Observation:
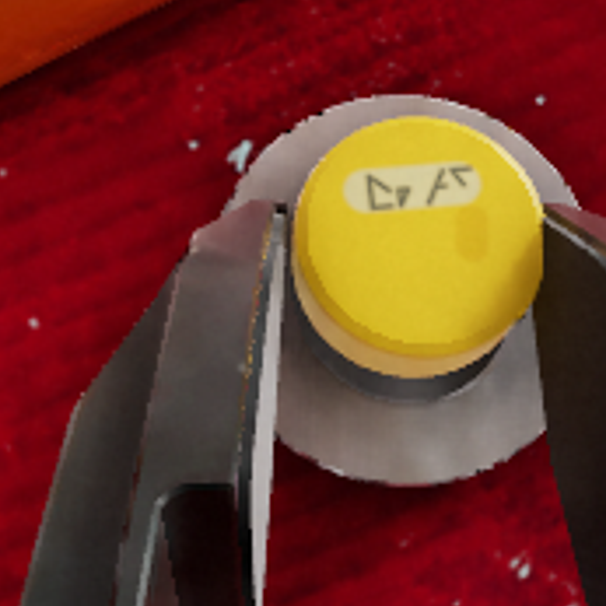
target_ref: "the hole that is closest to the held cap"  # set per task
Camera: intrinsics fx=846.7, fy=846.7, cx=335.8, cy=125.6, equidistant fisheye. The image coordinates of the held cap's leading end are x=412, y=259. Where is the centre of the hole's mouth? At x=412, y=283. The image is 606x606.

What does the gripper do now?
Swing the held cap's rear end 3° right and 7° down in the image, pivoting on its leading end. Move the held cap 2.6 mm down in the image. Then slide it straight in.
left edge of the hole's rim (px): x=291, y=281
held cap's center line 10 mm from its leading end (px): x=422, y=234
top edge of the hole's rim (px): x=409, y=167
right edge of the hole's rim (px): x=527, y=282
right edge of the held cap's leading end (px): x=528, y=257
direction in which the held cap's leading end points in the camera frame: [-0.04, 0.45, 0.89]
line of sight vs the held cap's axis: 19°
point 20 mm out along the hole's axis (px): x=443, y=253
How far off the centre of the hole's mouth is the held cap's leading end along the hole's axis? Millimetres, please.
Unclear when looking along the axis: probably 0 to 9 mm. A look from the side would settle it.
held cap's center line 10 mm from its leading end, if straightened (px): x=426, y=243
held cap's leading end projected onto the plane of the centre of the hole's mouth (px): x=408, y=263
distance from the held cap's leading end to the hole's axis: 2.7 mm
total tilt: 7°
